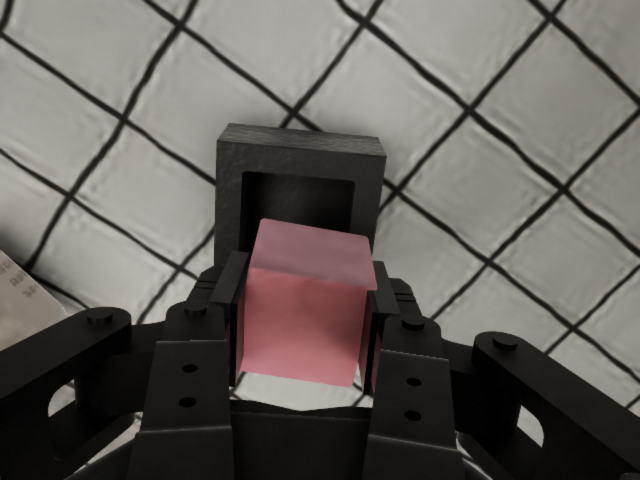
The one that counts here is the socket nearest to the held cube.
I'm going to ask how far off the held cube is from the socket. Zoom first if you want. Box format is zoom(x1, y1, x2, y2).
zoom(180, 70, 420, 310)
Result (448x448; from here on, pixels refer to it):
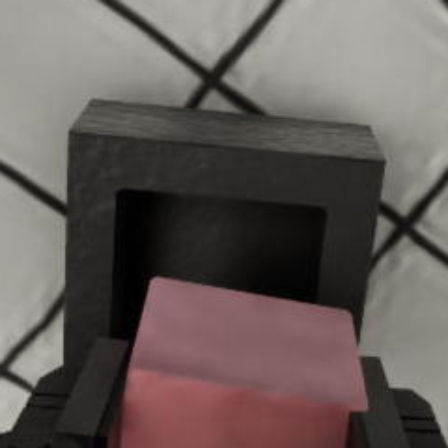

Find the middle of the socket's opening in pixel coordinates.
(214, 293)

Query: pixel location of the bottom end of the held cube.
(235, 377)

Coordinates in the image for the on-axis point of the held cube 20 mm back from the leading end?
(231, 440)

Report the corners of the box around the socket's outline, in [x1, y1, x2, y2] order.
[108, 187, 328, 390]

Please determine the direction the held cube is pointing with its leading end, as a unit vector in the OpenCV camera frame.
[0.00, -0.42, 0.91]

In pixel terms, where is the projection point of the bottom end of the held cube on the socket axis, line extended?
(211, 323)

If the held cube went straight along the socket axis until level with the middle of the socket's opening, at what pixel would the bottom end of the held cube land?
(236, 344)

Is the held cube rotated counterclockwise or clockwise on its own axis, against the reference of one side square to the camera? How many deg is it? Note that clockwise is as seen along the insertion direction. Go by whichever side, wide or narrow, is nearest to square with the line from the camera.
Clockwise, 8 degrees

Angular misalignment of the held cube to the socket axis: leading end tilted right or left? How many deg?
0 degrees

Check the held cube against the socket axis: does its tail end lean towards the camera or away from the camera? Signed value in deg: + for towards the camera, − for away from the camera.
-2

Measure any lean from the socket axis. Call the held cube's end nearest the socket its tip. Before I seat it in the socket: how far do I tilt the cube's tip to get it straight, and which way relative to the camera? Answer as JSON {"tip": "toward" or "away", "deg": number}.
{"tip": "away", "deg": 2}

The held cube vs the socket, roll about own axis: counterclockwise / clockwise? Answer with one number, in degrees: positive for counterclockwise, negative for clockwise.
-5

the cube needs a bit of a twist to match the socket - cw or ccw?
ccw

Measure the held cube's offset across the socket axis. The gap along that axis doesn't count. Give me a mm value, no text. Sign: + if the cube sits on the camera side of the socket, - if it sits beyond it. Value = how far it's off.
-9.5

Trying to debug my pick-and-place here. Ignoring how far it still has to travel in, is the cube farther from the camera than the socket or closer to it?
Farther

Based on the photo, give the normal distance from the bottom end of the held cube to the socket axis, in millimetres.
10.6 mm

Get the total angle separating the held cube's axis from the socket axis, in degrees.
2 degrees
